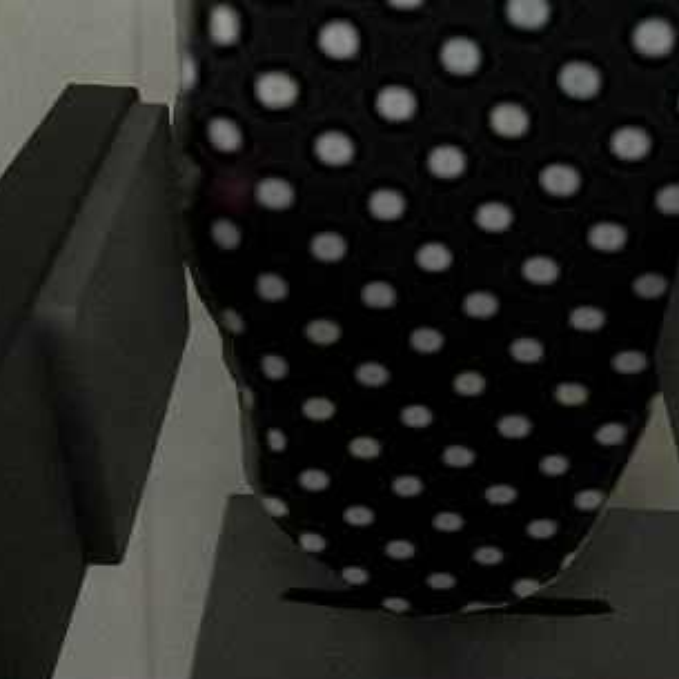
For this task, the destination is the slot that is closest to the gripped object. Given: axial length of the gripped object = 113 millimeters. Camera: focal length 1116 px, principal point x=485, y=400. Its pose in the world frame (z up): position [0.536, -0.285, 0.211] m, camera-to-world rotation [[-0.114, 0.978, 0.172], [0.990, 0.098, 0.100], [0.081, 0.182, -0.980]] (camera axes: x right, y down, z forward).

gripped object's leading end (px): x=428, y=614
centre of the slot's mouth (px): x=448, y=602
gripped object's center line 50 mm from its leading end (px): x=444, y=321
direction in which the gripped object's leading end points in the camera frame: [-0.07, 0.77, 0.64]
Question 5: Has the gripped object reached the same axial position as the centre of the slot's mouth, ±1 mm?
yes
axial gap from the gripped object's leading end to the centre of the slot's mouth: 0.7 mm
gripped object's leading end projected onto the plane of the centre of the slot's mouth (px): x=428, y=617
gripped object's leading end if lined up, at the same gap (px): x=448, y=599
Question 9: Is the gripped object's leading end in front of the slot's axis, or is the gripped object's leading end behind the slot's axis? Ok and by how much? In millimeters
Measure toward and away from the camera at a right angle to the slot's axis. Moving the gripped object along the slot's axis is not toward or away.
in front, 2.9 mm
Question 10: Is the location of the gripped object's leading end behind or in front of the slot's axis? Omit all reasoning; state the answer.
in front
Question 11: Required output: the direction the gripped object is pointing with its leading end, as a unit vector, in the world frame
[0.87, 0.07, -0.49]
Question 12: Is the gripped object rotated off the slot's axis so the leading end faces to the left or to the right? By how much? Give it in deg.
right, 0.8°
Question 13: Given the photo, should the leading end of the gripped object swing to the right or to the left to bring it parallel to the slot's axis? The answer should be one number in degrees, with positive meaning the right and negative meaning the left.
-0.8
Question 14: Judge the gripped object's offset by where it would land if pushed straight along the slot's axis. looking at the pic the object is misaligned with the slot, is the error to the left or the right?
to the left
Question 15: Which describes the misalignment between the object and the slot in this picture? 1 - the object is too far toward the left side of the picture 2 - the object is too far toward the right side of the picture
1
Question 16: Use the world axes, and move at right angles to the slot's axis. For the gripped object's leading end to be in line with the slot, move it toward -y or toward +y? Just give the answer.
+y
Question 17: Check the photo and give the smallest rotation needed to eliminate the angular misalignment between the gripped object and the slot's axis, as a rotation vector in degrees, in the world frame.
[0, 0, -1]
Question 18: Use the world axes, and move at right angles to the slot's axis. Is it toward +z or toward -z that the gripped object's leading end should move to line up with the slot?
-z
